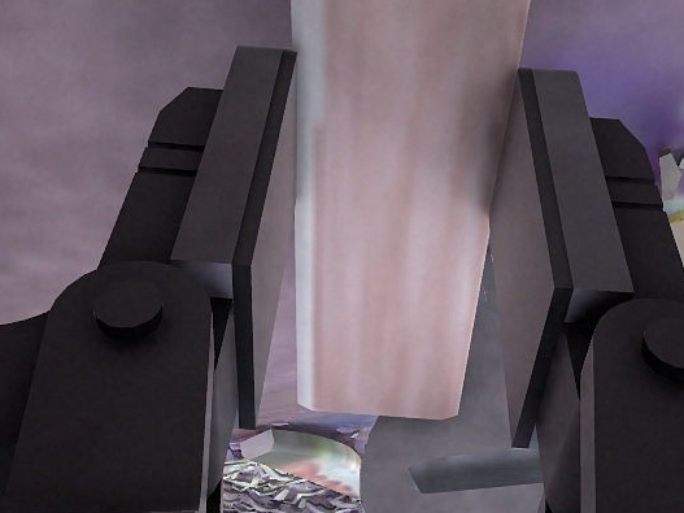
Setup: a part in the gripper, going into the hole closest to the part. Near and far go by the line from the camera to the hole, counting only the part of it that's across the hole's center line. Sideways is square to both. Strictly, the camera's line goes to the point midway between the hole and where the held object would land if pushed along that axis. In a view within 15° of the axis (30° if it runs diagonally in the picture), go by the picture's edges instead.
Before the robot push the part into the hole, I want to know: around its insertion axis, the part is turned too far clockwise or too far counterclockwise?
Too far clockwise
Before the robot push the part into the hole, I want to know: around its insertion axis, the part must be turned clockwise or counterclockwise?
Counterclockwise
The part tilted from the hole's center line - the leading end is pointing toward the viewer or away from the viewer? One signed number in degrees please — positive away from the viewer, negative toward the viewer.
-6
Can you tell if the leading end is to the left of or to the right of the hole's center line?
Left
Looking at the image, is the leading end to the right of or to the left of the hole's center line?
Left
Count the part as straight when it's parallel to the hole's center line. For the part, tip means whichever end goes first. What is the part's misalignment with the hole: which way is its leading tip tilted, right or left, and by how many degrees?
Left, 18 degrees
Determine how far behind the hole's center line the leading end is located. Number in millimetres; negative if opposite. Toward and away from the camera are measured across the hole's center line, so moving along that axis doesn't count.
10.2
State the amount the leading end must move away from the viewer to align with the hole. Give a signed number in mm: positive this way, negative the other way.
-10.2
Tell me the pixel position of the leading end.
[378, 402]
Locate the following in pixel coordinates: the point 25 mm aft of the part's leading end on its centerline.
[386, 293]
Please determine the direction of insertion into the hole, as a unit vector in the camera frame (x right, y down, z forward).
[0.21, 0.58, 0.79]
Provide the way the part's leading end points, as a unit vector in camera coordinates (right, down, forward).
[-0.05, 0.74, 0.67]
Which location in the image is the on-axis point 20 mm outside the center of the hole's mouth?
[468, 421]
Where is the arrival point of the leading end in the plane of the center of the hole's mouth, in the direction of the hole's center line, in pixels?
[399, 444]
